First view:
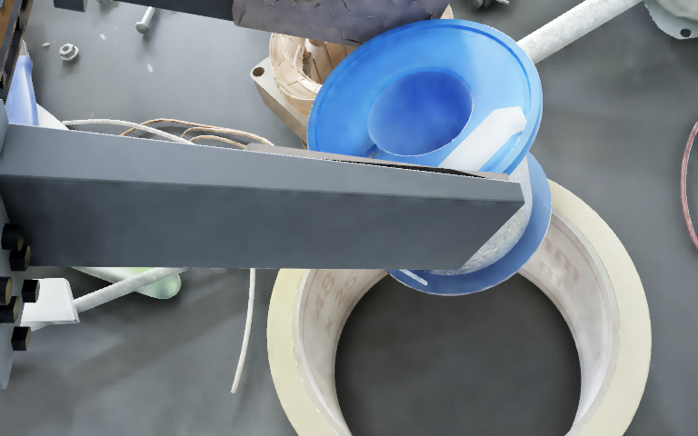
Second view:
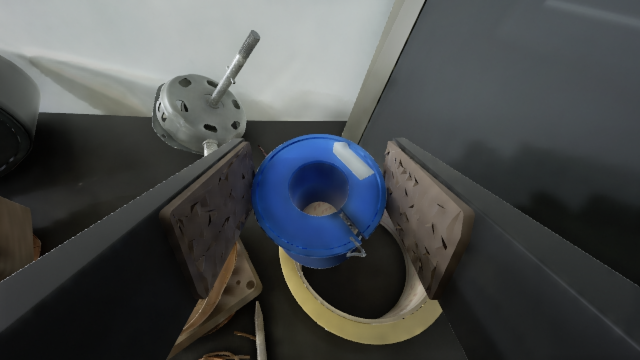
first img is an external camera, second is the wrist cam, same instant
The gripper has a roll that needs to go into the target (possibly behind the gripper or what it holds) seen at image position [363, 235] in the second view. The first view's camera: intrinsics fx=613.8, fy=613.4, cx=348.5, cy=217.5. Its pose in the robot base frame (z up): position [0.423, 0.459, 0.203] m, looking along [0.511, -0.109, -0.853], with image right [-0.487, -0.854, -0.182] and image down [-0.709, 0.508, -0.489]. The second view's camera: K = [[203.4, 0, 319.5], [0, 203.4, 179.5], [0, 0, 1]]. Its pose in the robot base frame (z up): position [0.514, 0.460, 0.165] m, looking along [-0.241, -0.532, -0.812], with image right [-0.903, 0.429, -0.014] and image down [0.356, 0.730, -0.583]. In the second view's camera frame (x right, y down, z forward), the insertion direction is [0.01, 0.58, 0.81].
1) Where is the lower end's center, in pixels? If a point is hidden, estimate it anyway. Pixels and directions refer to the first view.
(454, 208)
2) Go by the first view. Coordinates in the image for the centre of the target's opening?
(447, 310)
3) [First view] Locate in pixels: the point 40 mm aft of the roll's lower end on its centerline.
(421, 120)
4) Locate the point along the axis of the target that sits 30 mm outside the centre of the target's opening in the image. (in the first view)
(441, 260)
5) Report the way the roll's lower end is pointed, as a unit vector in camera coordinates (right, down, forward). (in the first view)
[0.32, 0.46, 0.83]
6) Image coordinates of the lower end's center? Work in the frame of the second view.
(319, 220)
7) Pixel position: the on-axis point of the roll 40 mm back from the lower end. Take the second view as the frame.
(318, 190)
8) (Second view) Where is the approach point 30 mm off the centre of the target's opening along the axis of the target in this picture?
(374, 212)
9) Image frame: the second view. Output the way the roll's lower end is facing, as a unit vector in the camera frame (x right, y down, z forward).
[0.01, 0.47, 0.88]
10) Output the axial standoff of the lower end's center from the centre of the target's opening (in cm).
0.8 cm
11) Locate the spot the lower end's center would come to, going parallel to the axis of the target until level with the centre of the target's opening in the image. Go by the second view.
(320, 226)
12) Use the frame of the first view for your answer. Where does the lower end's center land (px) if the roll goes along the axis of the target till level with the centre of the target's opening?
(455, 223)
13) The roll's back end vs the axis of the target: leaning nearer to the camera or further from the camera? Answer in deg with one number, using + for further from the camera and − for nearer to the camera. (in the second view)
-8
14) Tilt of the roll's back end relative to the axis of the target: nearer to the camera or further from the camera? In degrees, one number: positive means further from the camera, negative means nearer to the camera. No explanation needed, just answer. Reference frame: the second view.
-8
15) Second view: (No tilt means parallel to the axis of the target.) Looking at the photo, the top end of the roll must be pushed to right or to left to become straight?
left
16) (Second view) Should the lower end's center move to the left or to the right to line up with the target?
Right
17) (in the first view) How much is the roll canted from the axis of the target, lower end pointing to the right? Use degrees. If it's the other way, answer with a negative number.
8
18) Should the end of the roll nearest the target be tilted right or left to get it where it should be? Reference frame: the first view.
left
